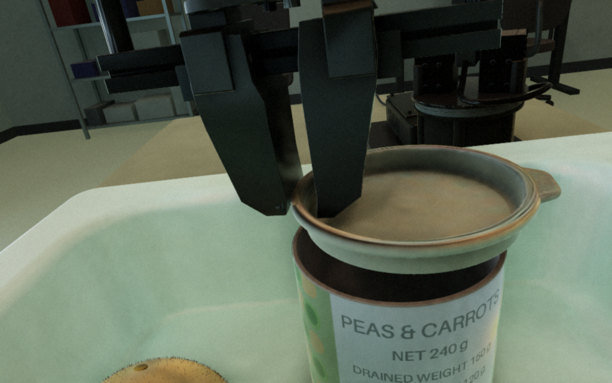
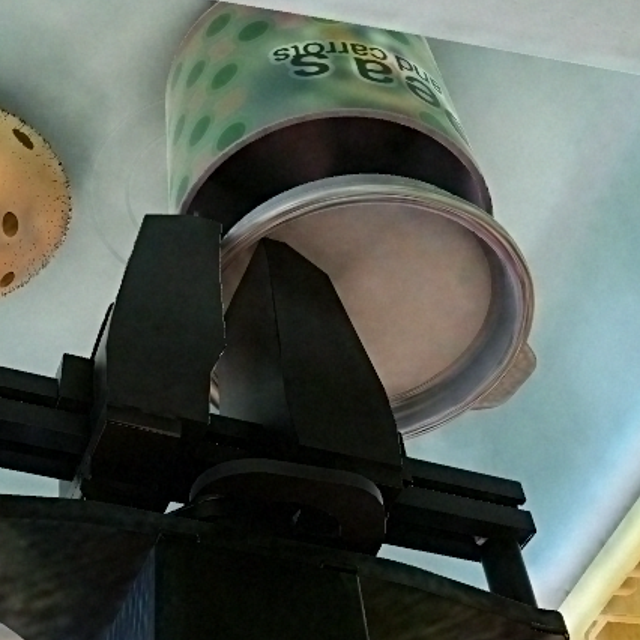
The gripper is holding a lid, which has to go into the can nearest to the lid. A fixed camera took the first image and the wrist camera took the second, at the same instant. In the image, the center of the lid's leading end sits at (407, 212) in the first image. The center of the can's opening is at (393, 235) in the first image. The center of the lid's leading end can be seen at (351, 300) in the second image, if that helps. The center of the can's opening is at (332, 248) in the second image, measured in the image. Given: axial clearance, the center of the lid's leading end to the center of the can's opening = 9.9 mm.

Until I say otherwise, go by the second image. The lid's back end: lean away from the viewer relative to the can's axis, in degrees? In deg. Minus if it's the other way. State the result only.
-1
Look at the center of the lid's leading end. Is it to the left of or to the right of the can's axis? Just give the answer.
Right
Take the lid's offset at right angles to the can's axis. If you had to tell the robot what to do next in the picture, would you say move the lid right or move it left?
I'd say move it left.
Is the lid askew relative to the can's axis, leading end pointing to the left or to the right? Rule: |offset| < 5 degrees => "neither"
neither
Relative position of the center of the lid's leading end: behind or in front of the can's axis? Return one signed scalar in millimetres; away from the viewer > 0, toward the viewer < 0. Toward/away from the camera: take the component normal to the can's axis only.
5.3
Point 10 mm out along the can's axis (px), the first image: (392, 206)
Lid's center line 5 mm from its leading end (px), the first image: (406, 196)
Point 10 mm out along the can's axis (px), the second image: (339, 281)
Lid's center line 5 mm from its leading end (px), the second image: (355, 317)
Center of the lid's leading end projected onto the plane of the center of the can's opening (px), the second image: (343, 266)
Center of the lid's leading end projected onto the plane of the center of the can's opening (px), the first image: (407, 242)
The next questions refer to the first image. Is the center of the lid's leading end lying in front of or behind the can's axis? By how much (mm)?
In front, 3.5 mm
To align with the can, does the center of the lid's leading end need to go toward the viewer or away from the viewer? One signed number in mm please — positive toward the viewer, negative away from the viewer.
-3.5
